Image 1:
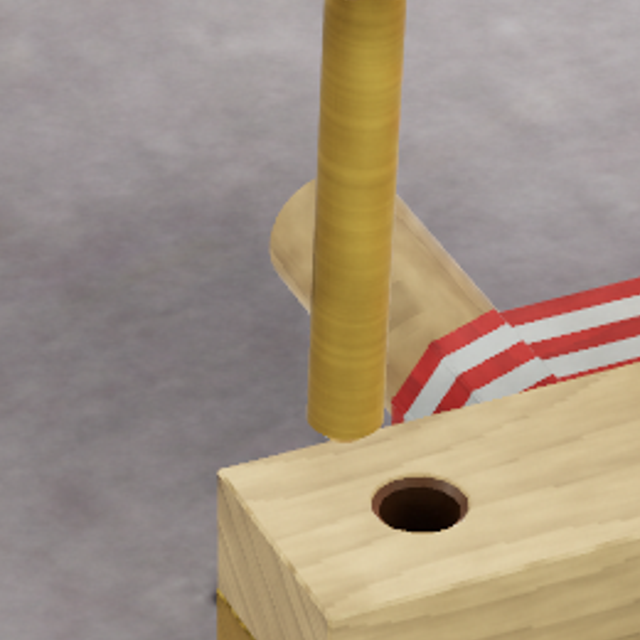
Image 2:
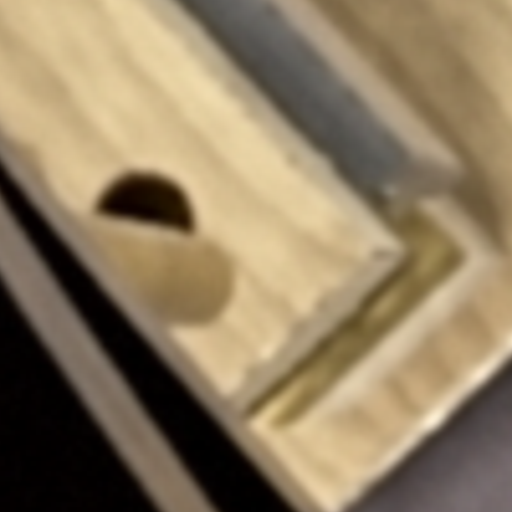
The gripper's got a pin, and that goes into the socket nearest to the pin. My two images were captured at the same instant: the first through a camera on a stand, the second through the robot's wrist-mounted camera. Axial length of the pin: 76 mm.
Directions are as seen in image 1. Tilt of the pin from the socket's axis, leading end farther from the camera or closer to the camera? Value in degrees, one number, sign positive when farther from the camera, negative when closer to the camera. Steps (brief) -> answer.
If it were straight, the pin would be seen about 55° from end-on
It's seen about 53° from end-on
Its tail end leans 55 - 53 = 2° closer to the camera, so its leading end points farther from the camera
=> 2
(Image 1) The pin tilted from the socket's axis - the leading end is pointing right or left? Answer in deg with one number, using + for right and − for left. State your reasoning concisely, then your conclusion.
Leading end at [344, 430]
30 mm back along its center line: [360, 105]
If it were straight, that would be at [349, 97]
The difference has a component of 11.1 px right
At about 13.62 px/mm, that's 11.1 / 13.62 = 0.8 mm
Its tail end leans asin(0.8 / 30) = 2° that way, so its leading end points left
=> -2
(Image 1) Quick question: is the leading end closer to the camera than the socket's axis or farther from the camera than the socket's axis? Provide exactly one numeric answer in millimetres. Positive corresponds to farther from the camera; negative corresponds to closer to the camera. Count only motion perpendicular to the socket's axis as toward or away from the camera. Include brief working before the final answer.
Image 1: leading end at [344, 430], socket at [420, 502]
Image 2: leading end at [195, 283], socket at [142, 223]
Let g be the gap along the axis, d the offset away from image 1's camera, and s the offset to the right in image 1
s ≈ -6.1 mm
In image 1 it looks 5.4 mm out along the axis: 0.81 g + 0.59 d + 0.01 s = 5.4
In image 2 it looks -3.7 mm out along the axis: 0.31 g + 0.88 d + 0.35 s = -3.7
Solving: g = 10.8 mm, d = -5.6 mm
=> -5.6
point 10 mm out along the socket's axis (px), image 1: [422, 399]
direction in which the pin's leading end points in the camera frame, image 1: [-0.01, 0.80, 0.59]
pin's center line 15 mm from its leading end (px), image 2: [127, 274]
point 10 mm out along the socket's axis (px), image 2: [95, 220]
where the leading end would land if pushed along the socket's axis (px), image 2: [239, 282]
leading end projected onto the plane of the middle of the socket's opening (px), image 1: [342, 543]
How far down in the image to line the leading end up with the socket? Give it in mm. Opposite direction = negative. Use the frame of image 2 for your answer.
-3.9
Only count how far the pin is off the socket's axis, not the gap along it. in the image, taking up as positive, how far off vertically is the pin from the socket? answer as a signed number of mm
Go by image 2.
-3.9 mm
